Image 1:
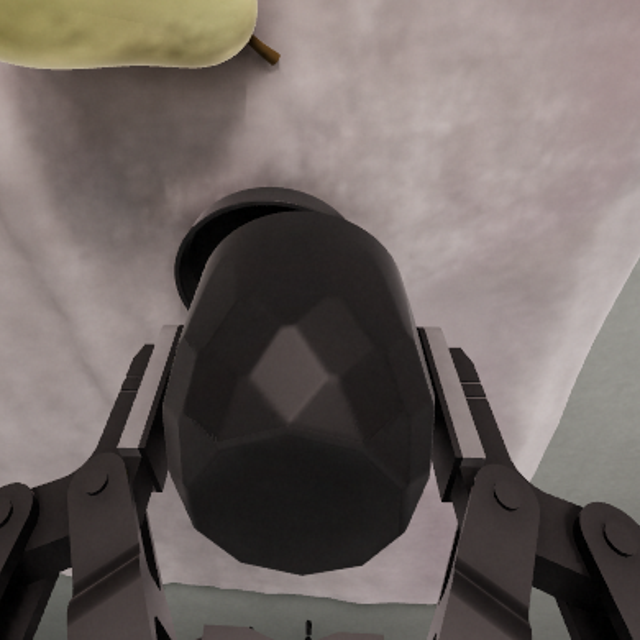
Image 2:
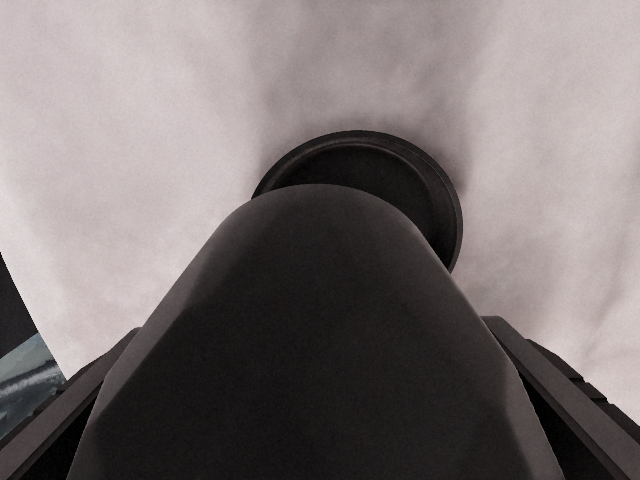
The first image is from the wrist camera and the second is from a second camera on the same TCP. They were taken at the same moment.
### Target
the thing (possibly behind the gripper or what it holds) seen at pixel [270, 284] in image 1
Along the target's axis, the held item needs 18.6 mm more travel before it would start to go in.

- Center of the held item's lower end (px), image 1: [300, 302]
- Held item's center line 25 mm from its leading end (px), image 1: [299, 355]
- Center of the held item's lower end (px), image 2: [317, 297]
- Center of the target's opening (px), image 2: [352, 248]
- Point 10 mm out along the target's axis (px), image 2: [355, 260]
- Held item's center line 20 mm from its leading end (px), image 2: [316, 349]
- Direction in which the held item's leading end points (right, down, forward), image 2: [0.01, -0.47, 0.88]
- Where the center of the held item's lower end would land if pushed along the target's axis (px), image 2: [318, 269]
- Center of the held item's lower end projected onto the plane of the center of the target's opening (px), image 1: [301, 268]
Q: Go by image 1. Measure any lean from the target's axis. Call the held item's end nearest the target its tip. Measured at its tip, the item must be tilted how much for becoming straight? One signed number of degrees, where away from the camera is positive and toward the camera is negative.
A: -6°
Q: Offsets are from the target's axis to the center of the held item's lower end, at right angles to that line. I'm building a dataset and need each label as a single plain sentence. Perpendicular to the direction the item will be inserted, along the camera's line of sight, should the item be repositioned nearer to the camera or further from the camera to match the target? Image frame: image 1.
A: It should be repositioned further from the camera.
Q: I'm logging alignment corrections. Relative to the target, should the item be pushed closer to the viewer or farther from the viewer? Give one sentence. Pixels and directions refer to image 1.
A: It should be pushed farther from the viewer.
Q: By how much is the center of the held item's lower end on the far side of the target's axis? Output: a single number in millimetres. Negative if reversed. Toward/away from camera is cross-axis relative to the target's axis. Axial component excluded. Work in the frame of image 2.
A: 7.7
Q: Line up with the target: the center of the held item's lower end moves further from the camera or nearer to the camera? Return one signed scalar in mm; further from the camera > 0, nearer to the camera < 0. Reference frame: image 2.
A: -7.7
